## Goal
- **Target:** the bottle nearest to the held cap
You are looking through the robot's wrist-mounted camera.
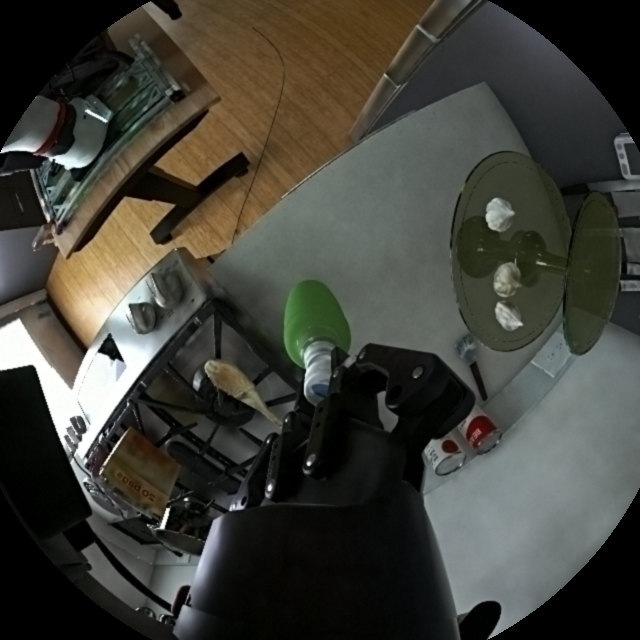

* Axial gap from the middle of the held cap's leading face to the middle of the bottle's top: 18 mm
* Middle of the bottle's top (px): (323, 368)
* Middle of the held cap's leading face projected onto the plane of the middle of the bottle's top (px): (323, 365)
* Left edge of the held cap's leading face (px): (305, 381)
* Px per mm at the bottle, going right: 1.3
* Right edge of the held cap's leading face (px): (347, 374)
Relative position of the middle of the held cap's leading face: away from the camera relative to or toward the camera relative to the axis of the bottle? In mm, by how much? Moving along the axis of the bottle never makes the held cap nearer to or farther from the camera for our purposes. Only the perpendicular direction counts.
Toward, 2 mm
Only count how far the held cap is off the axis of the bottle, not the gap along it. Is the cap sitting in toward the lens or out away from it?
in
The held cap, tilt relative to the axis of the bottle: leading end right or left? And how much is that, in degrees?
Right, 6°
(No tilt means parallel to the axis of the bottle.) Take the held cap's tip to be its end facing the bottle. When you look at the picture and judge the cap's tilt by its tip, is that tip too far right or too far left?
The tip is too far right.
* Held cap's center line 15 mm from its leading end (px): (326, 390)
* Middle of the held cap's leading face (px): (326, 377)
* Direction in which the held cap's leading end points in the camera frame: [0.02, -0.32, 0.95]
